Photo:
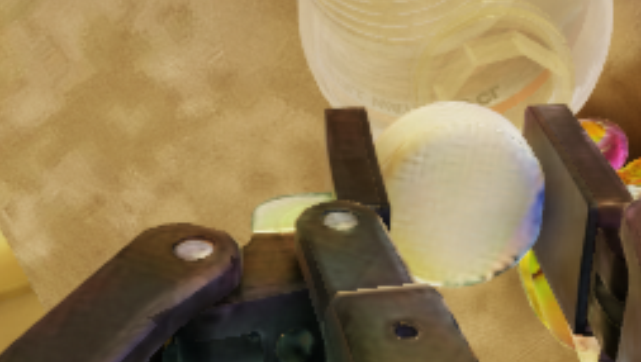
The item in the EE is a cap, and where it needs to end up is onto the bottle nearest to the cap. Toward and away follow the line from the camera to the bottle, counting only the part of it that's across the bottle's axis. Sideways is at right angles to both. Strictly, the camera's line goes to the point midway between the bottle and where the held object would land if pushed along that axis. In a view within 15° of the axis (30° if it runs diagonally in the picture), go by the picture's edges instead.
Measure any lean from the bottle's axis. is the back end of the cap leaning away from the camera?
no
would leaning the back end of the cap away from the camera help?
yes
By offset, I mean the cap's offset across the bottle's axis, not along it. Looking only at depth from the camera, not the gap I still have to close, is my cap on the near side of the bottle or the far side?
It's on the far side.
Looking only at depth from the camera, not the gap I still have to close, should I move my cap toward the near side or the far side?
Toward the near side.
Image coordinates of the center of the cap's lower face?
[447, 184]
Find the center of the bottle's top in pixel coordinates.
[507, 110]
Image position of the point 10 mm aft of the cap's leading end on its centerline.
[458, 208]
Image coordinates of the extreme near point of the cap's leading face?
[410, 110]
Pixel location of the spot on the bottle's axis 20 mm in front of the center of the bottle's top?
[539, 167]
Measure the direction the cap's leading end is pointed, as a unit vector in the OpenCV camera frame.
[-0.02, -0.34, 0.94]
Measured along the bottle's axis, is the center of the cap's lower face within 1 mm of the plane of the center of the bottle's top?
no
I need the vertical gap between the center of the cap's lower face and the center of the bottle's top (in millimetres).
11
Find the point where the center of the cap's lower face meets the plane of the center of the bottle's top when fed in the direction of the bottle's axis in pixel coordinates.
[434, 152]
